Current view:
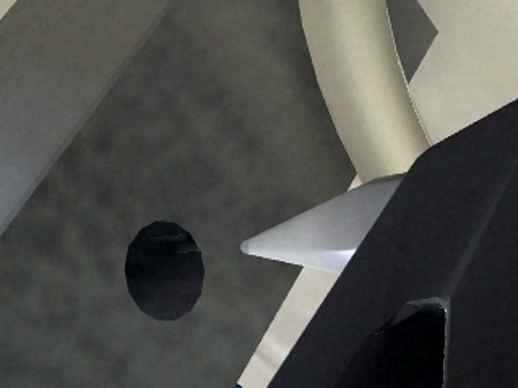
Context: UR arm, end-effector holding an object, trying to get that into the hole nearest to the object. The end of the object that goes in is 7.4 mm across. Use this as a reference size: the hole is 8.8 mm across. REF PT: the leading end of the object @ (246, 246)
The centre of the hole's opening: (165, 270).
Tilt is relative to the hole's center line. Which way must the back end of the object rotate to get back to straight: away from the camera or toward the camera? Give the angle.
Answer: Away from the camera, 14°
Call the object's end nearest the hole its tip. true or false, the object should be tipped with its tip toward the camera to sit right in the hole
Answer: true
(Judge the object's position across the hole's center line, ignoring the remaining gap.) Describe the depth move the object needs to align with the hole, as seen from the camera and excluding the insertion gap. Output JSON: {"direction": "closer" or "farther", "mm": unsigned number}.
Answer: {"direction": "farther", "mm": 2.8}
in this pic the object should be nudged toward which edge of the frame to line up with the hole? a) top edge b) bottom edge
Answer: b
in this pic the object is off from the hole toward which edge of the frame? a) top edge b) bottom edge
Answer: a
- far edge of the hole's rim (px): (204, 266)
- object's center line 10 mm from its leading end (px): (311, 238)
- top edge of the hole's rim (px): (160, 220)
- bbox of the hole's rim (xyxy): [125, 221, 203, 320]
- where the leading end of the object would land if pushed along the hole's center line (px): (137, 258)
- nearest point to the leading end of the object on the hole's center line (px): (273, 260)
